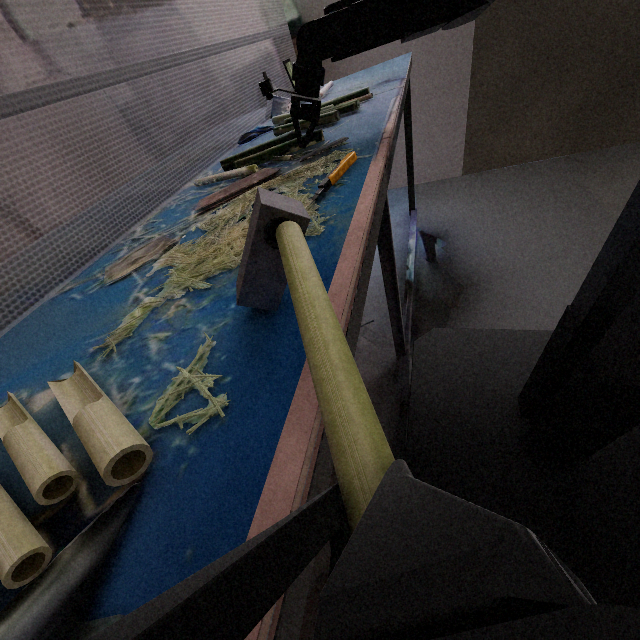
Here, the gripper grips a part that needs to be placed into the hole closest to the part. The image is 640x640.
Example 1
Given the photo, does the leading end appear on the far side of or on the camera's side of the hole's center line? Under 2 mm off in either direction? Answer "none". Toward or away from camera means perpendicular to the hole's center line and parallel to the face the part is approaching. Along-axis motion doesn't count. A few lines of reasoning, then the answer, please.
Leading end at (288, 233), hole at (280, 234)
Gap along the axis ≈ 3.9 mm
Pushed straight in, it lands at (288, 231)
Its miss has a component of 0.3 px towards the camera
Scale that way ≈ 1.17 px/mm
Offset = 0.3 / 1.17 = 0.3 mm
=> none
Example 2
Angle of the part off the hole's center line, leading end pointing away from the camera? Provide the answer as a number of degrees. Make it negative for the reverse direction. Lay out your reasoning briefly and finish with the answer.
Leading end at (288, 233)
50 mm back along its center line: (300, 268)
If it were straight, that would be at (299, 265)
The difference has a component of 3.4 px away from the camera
At about 1.28 px/mm, that's 3.4 / 1.28 = 2.7 mm
Its rear end leans asin(2.7 / 50) = 3° that way, so its leading end points towards the camera
=> -3
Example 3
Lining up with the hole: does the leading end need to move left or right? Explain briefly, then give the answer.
Leading end at (288, 233), hole at (280, 234)
Gap along the axis ≈ 3.9 mm
Pushed straight in, it lands at (288, 231)
Its miss has a component of 7.7 px right
Scale that way ≈ 1.22 px/mm
Offset = 7.7 / 1.22 = 6.3 mm
=> left
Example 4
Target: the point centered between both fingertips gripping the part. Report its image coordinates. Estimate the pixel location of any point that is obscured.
(376, 489)
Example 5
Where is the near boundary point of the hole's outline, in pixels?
(276, 219)
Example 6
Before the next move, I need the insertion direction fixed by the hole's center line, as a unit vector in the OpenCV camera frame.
[-0.23, -0.66, 0.71]
